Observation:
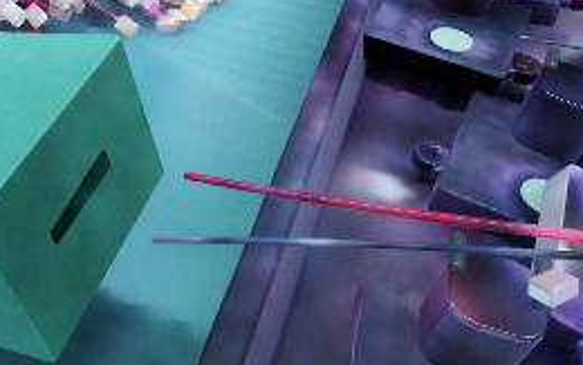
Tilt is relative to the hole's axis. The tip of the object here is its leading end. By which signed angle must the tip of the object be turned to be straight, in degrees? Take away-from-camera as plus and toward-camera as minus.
-2.1°
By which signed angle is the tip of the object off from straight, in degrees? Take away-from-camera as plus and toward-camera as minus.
+2.1°
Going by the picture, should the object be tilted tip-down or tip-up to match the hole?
tip-up
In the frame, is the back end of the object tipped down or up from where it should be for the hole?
up
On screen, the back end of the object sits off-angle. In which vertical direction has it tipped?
Up
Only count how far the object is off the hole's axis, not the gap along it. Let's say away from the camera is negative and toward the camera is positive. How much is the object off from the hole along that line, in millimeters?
-6.9 mm
